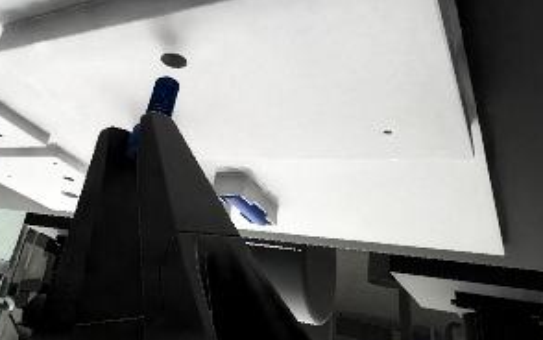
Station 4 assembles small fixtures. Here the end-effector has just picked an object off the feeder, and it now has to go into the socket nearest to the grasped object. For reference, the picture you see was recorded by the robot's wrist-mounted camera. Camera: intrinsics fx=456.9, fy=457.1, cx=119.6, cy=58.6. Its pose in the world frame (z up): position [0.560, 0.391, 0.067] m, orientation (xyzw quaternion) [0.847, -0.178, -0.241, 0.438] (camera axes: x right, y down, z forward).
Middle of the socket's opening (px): x=173, y=60
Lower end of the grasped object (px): x=167, y=83
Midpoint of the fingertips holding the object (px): x=135, y=124
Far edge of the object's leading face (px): x=165, y=90
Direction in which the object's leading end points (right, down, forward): [0.28, -0.72, 0.64]
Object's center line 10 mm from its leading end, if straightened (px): x=161, y=110
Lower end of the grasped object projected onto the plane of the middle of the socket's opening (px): x=173, y=60
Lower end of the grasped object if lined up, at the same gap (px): x=168, y=83
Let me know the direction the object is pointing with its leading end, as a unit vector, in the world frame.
[-0.06, -0.17, -0.98]
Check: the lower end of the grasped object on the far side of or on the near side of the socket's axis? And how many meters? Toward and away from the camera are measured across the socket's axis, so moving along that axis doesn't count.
0.000 m
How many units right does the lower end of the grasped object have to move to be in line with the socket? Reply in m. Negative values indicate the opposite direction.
0.000
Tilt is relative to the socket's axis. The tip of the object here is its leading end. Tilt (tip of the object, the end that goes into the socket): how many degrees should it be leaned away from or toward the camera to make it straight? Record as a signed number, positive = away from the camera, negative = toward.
-10°
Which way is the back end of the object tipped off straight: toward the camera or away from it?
The back end is tipped toward the camera.
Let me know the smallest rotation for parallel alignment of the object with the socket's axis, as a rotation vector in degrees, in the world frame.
[10, -4, 0]
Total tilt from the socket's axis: 10°
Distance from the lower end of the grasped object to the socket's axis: 0.000 m
